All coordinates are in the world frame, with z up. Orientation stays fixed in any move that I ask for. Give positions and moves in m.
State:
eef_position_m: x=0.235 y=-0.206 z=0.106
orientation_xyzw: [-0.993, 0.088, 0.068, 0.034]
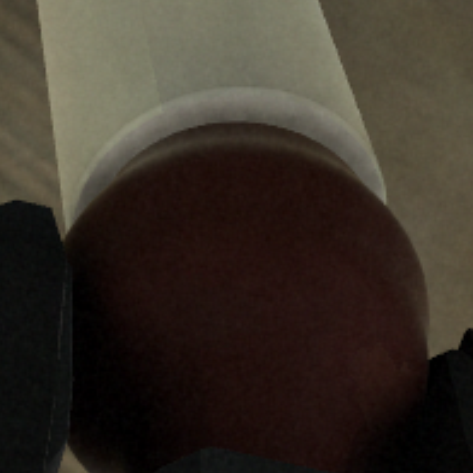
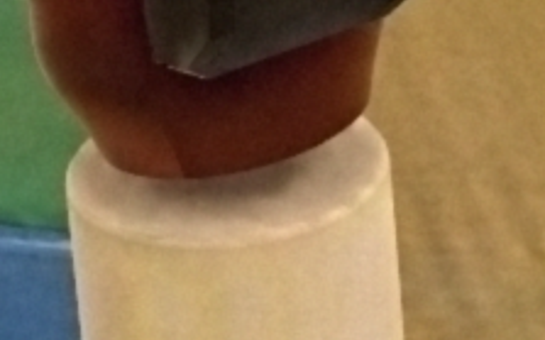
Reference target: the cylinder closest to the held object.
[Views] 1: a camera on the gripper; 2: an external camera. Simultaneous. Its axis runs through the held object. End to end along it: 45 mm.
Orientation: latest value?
[-0.993, 0.088, 0.068, 0.034]
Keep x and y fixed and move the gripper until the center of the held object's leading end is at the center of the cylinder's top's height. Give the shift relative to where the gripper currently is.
x=0.000 y=0.000 z=-0.004
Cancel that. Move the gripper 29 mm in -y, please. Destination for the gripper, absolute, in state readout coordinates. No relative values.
x=0.235 y=-0.235 z=0.106
